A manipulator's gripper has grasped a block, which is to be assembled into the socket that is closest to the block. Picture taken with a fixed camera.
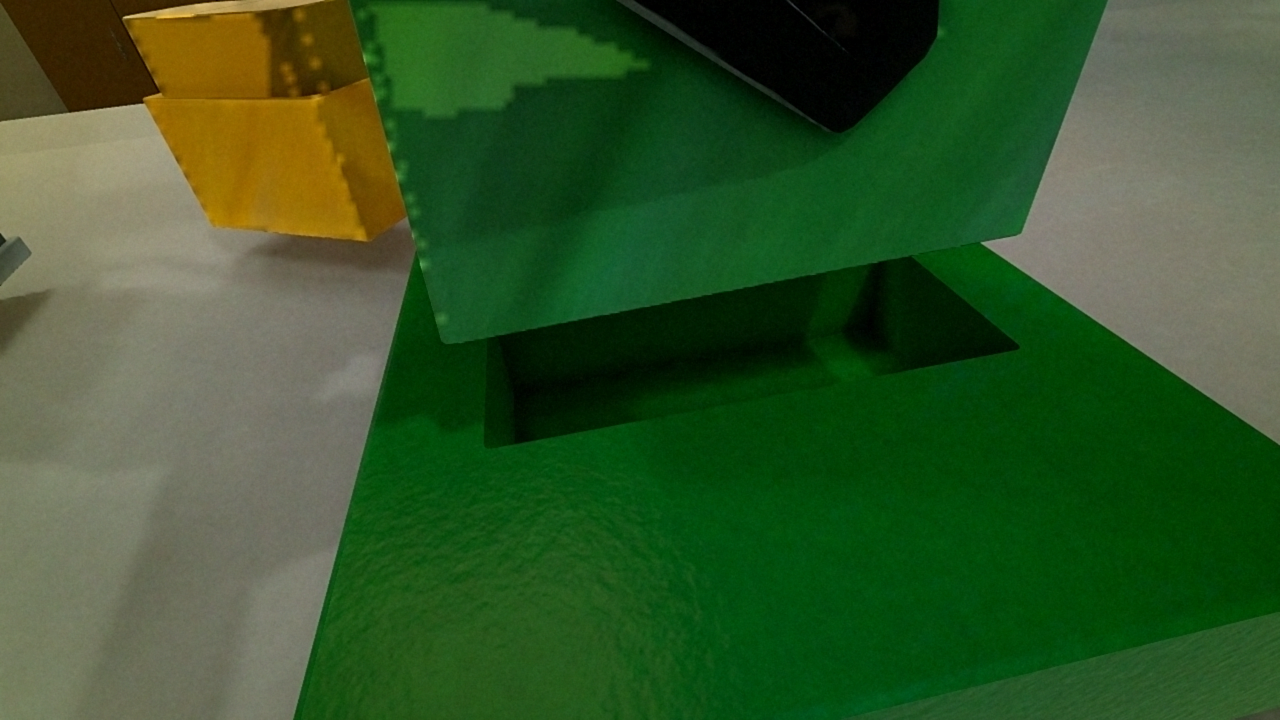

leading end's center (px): (707,224)
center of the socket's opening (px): (724,321)
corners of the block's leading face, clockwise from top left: (430,215), (859,153), (1024,235), (442,348)
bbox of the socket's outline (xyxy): [483, 235, 1023, 450]
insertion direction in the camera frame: [0.08, 0.79, 0.60]
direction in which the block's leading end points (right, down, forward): [0.03, 0.81, 0.59]
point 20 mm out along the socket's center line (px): (724,174)
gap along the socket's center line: 14.5 mm
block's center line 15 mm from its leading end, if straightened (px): (705,88)
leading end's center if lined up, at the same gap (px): (724,219)
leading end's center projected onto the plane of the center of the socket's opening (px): (708,327)
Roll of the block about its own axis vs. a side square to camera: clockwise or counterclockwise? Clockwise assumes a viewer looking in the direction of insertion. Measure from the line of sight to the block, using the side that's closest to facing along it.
counterclockwise
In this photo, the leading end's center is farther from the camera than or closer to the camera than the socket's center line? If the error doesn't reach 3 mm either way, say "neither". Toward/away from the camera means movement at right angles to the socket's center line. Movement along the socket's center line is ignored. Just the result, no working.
neither
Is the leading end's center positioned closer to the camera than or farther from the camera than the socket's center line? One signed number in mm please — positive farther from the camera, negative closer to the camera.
-1.3
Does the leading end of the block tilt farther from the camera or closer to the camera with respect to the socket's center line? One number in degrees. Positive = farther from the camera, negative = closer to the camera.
-1.2
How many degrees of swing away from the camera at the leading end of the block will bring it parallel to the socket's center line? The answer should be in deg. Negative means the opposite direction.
1.2
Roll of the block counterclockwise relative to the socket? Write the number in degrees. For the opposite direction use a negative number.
7.3
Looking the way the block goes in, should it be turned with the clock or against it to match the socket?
With it
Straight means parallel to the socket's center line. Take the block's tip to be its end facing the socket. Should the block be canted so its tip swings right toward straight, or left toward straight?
Right
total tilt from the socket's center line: 3.1°
